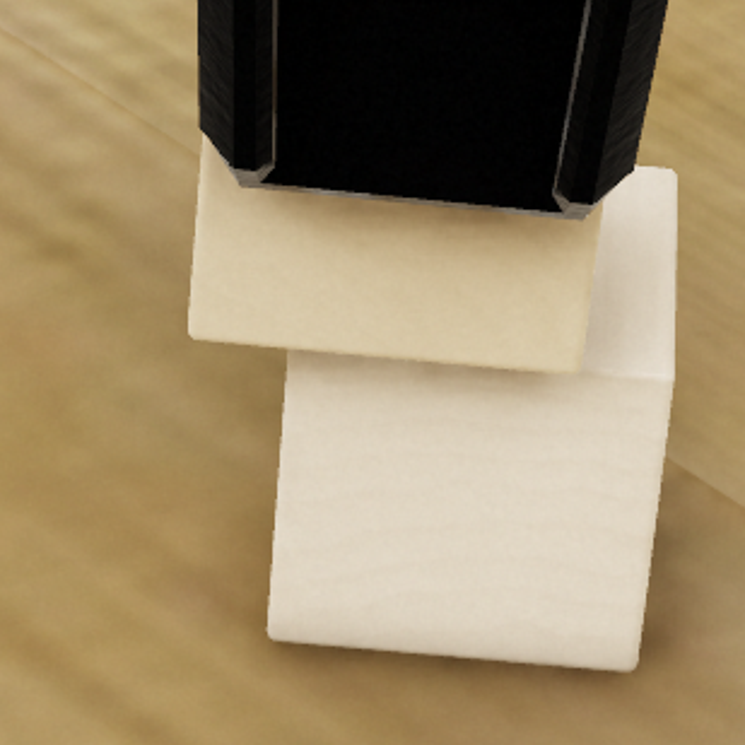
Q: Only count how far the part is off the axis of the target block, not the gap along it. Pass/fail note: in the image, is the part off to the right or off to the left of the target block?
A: Off to the left

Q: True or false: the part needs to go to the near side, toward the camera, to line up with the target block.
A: False

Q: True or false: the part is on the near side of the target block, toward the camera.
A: True

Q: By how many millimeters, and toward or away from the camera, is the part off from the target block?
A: 6.2 mm toward the camera.
